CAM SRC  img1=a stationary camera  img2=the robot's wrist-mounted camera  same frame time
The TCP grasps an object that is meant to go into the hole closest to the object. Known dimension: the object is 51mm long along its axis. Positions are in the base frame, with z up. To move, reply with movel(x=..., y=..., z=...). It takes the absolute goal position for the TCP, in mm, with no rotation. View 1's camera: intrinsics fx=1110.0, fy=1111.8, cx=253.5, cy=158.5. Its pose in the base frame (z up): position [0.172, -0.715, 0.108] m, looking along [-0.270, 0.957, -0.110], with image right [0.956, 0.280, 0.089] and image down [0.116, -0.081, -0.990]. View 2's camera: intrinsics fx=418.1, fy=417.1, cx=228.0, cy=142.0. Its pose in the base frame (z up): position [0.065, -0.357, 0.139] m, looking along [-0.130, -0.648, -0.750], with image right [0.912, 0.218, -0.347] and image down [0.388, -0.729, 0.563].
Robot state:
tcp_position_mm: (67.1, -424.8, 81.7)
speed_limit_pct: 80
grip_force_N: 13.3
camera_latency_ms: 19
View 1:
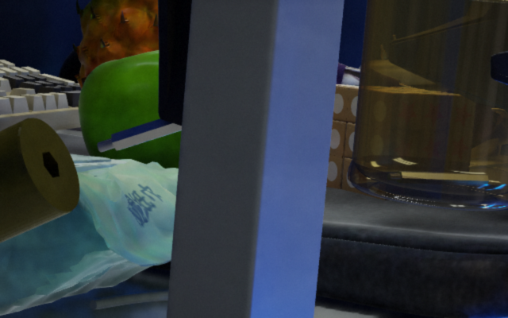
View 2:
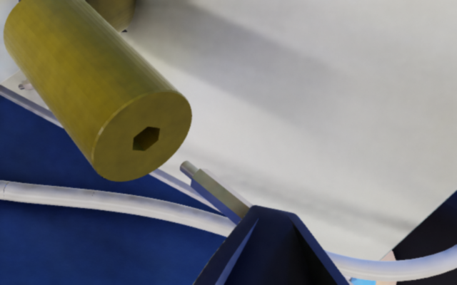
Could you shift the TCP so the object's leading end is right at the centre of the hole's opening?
movel(x=54.1, y=-427.9, z=75.6)
